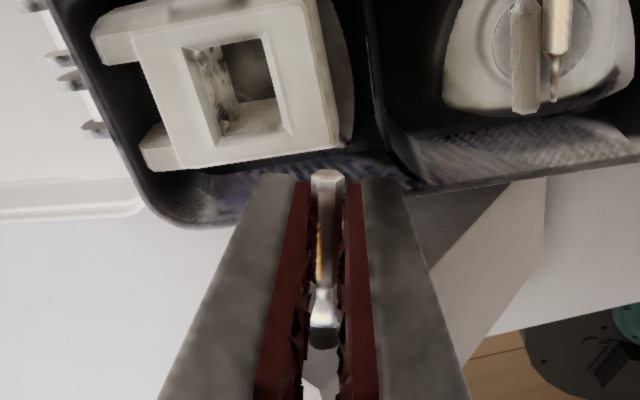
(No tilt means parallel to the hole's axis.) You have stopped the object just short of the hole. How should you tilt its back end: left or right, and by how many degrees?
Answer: Left, 13.3°
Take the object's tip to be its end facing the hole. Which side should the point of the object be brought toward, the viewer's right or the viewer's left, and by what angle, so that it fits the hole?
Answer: The viewer's right, 13.3°
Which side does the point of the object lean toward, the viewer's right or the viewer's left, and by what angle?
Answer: The viewer's left, 13.3°
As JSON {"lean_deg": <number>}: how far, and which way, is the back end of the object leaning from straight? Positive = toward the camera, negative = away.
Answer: {"lean_deg": -2.6}
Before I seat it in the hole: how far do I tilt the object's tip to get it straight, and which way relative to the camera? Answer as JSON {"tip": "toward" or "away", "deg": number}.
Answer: {"tip": "away", "deg": 2.6}
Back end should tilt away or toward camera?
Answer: toward
